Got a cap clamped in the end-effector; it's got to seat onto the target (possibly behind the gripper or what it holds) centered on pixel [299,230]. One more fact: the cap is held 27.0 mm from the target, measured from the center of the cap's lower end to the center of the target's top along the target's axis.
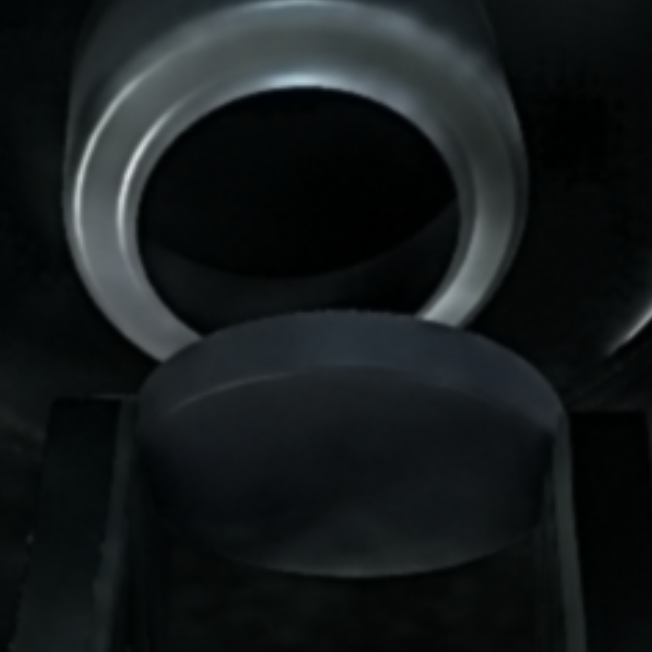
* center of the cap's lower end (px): (346, 426)
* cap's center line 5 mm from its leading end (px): (345, 481)
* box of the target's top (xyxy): [125, 71, 468, 365]
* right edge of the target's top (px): (472, 208)
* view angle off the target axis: 33°
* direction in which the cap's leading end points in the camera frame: [0.05, -0.86, 0.52]
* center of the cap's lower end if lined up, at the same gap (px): (319, 411)
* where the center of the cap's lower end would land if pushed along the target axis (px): (322, 244)
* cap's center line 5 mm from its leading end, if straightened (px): (352, 467)
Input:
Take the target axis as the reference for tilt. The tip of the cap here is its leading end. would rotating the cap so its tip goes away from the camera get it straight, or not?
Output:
yes
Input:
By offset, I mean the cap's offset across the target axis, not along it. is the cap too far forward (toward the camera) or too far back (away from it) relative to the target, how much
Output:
too far back, 1.9 mm
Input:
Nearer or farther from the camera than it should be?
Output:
farther
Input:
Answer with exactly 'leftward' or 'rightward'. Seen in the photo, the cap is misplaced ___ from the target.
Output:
rightward
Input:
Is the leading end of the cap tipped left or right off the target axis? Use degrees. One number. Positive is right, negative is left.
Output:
7
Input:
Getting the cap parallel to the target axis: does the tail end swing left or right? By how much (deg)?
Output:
right, 7°
